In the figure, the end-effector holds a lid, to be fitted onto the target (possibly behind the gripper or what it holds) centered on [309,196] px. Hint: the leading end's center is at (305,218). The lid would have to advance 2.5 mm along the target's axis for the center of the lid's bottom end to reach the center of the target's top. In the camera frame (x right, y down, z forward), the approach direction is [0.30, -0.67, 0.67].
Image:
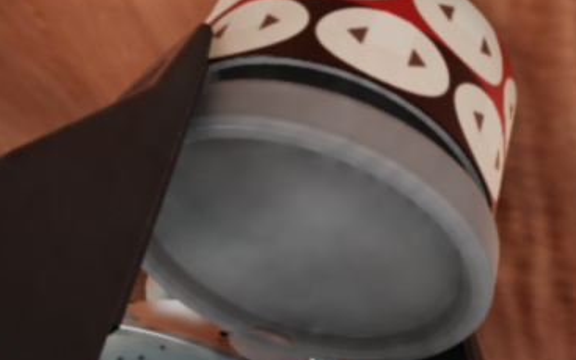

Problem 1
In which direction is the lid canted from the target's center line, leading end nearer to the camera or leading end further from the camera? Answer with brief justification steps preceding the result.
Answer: Leading end at (305,218)
10 mm back along its center line: (288,265)
If it were straight, that would be at (287,263)
The difference has a component of 1.0 px further from the camera
At about 3.29 px/mm, that's 1.0 / 3.29 = 0.3 mm
Its rear end leans asin(0.3 / 10) = 2° that way, so its leading end points nearer to the camera
=> Nearer

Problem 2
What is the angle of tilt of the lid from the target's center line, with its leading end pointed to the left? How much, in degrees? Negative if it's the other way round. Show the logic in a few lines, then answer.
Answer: Leading end at (305,218)
10 mm back along its center line: (288,265)
If it were straight, that would be at (287,263)
The difference has a component of 2.0 px to the right
At about 5.98 px/mm, that's 2.0 / 5.98 = 0.3 mm
Its rear end leans asin(0.3 / 10) = 2° that way, so its leading end points to the left
=> +2

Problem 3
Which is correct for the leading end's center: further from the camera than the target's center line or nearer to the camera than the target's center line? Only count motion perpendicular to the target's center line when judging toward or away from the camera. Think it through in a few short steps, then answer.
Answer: Leading end at (305,218), target at (309,196)
Gap along the axis ≈ 2.5 mm
Pushed straight on, it lands at (309,207)
Its miss has a component of 10.8 px further from the camera
Scale that way ≈ 3.46 px/mm
Offset = 10.8 / 3.46 = 3.1 mm
=> Further

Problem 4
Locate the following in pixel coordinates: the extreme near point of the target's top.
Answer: (358,72)

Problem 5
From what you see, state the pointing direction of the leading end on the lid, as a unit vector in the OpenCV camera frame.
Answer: [0.28, -0.70, 0.65]

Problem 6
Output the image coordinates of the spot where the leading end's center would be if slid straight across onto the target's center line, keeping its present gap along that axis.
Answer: (305,207)
